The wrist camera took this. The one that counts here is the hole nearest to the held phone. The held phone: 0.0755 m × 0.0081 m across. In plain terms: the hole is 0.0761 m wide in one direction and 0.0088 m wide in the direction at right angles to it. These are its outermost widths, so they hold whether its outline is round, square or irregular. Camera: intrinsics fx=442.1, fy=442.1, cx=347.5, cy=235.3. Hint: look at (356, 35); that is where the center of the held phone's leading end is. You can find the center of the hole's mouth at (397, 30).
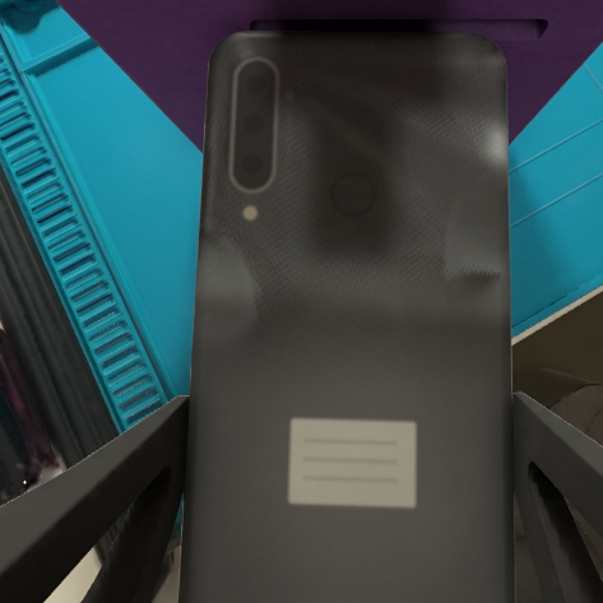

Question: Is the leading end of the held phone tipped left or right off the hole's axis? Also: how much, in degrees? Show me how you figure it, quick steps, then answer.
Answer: Leading end at (356, 35)
50 mm back along its center line: (353, 227)
If it were straight, that would be at (355, 225)
The difference has a component of 2.8 px left
At about 4.12 px/mm, that's 2.8 / 4.12 = 0.7 mm
Its rear end leans asin(0.7 / 50) = 1° that way, so its leading end points right
=> right, 1°
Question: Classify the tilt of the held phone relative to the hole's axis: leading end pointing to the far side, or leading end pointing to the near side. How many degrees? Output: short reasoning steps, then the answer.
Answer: Leading end at (356, 35)
50 mm back along its center line: (353, 227)
If it were straight, that would be at (355, 225)
The difference has a component of 2.8 px to the far side
At about 0.83 px/mm, that's 2.8 / 0.83 = 3.4 mm
Its rear end leans asin(3.4 / 50) = 4° that way, so its leading end points to the near side
=> near side, 4°
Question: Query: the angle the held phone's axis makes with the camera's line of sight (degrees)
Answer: 60°
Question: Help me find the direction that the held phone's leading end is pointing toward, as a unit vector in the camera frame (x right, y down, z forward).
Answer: [0.02, -0.99, 0.11]
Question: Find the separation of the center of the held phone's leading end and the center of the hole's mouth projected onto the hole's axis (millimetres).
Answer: 1.6 mm
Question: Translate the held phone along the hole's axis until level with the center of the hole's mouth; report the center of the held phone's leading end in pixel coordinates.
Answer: (357, 30)
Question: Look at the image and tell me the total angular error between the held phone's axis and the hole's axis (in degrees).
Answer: 4°
